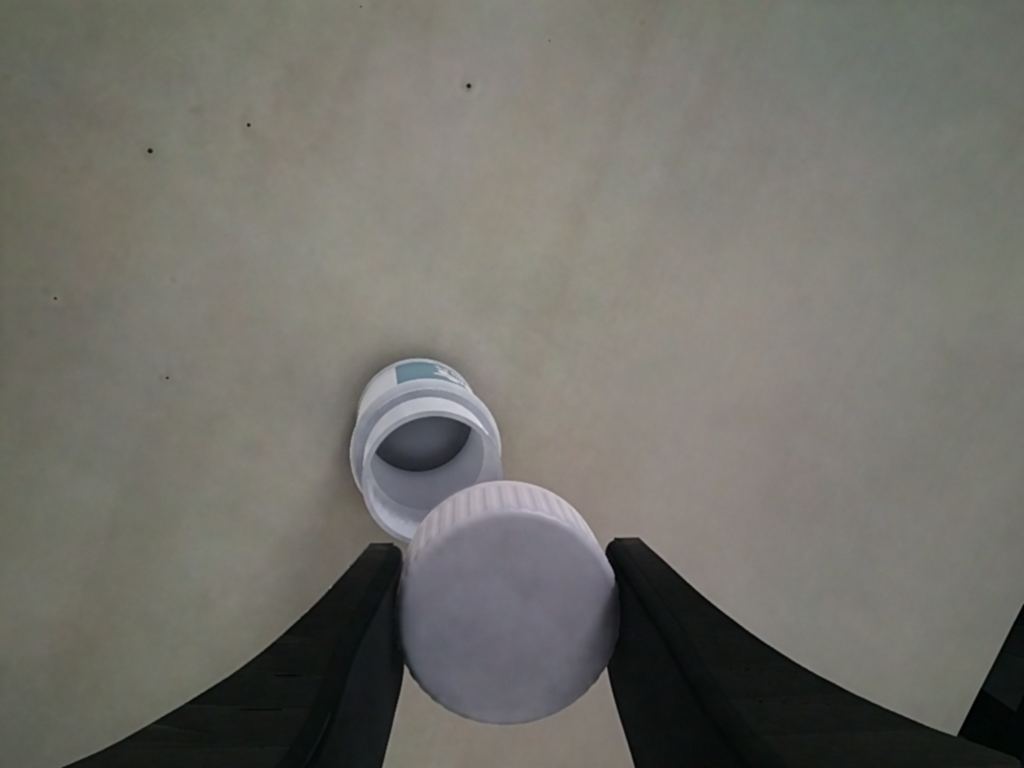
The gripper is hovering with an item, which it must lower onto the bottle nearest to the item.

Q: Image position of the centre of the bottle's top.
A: x=433, y=479
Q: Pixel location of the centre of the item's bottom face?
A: x=502, y=576
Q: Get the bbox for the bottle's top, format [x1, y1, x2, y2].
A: [361, 410, 502, 546]
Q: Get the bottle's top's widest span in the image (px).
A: 143 px
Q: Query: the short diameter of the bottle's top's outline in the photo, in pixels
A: 134 px
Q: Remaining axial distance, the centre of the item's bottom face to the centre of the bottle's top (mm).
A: 30.1 mm
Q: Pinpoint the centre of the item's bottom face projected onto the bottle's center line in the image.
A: x=446, y=529
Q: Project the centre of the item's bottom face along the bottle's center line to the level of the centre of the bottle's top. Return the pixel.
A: x=479, y=518
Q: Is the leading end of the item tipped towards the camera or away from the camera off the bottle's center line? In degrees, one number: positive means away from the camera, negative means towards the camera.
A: 6
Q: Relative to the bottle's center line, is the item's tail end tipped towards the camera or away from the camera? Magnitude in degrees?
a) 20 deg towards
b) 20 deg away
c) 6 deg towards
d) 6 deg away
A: c
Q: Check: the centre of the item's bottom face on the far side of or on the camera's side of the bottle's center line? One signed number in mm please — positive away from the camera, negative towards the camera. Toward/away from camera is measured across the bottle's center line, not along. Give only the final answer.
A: 12.2
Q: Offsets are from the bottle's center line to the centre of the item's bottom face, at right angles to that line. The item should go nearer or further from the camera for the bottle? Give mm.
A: Nearer, 12.2 mm.
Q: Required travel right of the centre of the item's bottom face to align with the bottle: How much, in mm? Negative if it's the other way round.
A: -6.9
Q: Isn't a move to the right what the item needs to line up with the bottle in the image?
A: No
